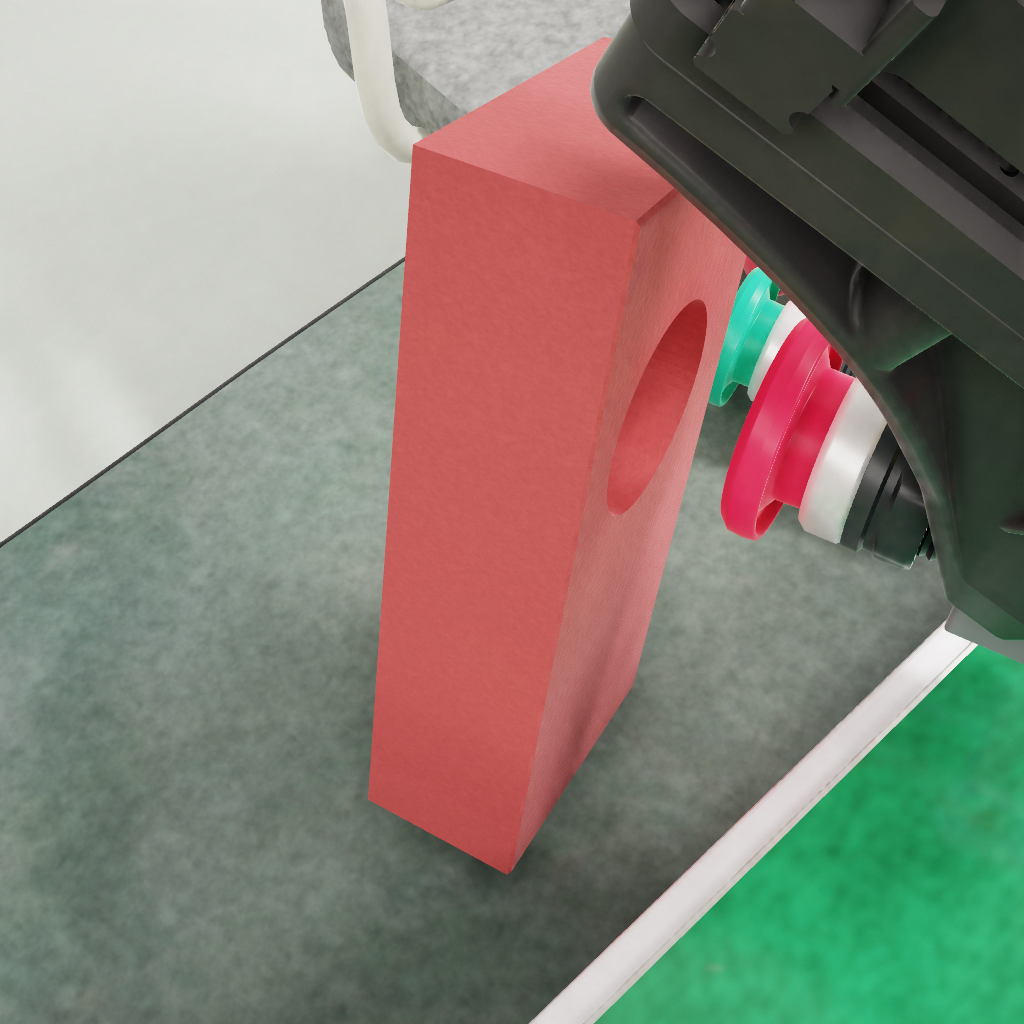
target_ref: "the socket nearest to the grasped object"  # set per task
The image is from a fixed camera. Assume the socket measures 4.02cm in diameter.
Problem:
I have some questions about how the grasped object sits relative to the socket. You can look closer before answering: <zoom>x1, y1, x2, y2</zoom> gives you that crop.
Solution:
<zoom>540, 150, 980, 590</zoom>
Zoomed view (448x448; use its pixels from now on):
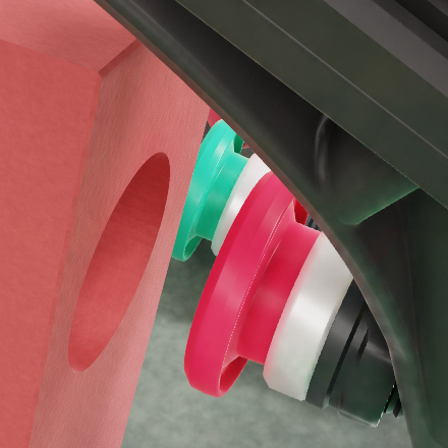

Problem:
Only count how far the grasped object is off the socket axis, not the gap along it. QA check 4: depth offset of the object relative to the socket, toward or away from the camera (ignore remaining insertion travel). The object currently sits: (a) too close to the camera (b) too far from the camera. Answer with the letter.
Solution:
a

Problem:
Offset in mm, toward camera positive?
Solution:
3 mm

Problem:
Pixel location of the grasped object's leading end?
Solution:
[221, 271]

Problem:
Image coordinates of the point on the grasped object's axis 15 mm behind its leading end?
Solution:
[307, 305]

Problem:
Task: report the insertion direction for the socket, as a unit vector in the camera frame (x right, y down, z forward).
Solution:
[-0.87, -0.38, 0.30]

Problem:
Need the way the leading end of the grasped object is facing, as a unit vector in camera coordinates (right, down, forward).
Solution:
[-0.87, -0.39, 0.31]

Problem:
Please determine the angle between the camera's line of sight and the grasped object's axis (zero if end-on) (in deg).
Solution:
81
